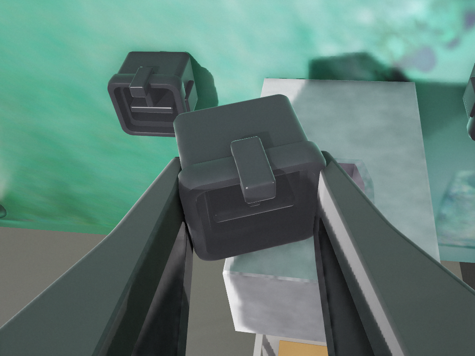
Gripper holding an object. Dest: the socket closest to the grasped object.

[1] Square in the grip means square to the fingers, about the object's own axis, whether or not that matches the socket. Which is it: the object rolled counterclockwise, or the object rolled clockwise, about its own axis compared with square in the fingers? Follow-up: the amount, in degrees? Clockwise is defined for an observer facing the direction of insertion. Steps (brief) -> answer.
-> Across its leading end, its midline runs from (195, 227) to (302, 203)
Square in the fingers, that would run from (194, 217) to (304, 212)
So it's rolled about 13° counterclockwise
So: 13° counterclockwise

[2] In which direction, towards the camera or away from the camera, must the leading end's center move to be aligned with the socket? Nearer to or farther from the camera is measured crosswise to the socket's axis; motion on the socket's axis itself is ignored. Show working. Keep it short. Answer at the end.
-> Leading end at (249, 214), socket at (312, 188)
Gap along the axis ≈ 21.8 mm
Pushed straight in, it lands at (254, 260)
Its miss has a component of 70.7 px towards the camera
Scale that way ≈ 2.62 px/mm
Offset = 70.7 / 2.62 = 27.0 mm
So: away

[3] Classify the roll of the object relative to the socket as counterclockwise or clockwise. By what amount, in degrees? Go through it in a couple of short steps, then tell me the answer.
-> Across its leading end, its midline runs from (195, 227) to (302, 203)
Matched to the socket, that would run from (196, 209) to (304, 220)
So it's rolled about 22° counterclockwise
So: 22° counterclockwise

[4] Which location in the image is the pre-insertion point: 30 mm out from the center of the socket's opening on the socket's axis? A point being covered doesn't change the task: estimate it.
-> (316, 118)

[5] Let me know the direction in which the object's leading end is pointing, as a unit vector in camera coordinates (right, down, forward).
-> [0.07, 0.65, 0.75]

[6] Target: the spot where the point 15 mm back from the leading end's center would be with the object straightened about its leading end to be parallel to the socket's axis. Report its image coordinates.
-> (244, 175)

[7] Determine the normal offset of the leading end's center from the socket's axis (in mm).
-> 32.5
